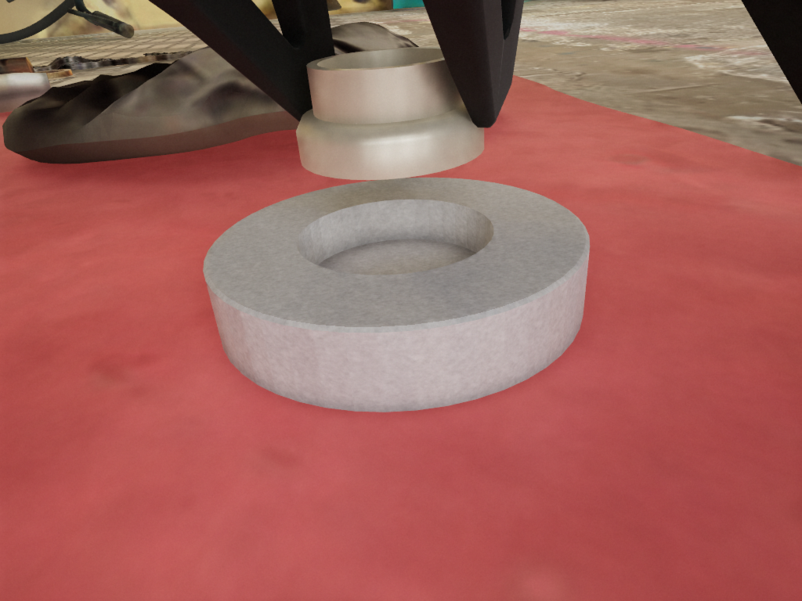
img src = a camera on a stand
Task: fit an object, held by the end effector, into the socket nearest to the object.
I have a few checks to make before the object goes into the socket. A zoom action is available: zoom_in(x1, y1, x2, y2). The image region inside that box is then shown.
zoom_in(150, 0, 550, 400)
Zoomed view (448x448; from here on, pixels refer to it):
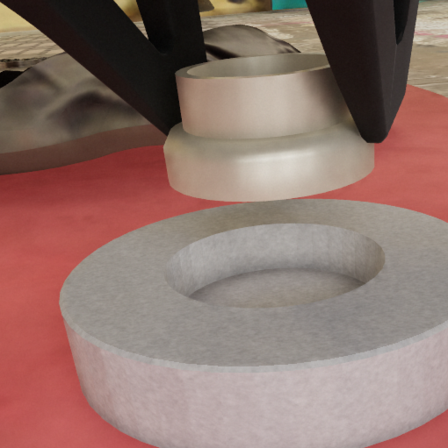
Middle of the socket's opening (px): [274, 259]
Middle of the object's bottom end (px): [271, 168]
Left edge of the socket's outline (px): [164, 267]
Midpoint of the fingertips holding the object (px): [282, 121]
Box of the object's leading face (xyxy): [169, 143, 374, 201]
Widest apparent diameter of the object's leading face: 206 px
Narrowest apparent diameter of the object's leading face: 55 px
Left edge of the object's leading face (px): [169, 177]
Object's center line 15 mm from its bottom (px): [264, 83]
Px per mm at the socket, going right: 5.1
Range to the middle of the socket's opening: 12.6 cm
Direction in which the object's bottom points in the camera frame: [0.08, 0.87, 0.50]
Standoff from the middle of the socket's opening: 17 mm
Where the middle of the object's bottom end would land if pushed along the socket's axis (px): [277, 255]

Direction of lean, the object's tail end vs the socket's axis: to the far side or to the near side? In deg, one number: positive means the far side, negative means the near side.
-1

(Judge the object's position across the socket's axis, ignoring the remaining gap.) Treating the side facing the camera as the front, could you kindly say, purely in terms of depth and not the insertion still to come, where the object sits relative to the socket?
Behind it

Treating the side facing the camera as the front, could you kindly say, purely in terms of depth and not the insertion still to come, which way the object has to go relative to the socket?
Toward the front
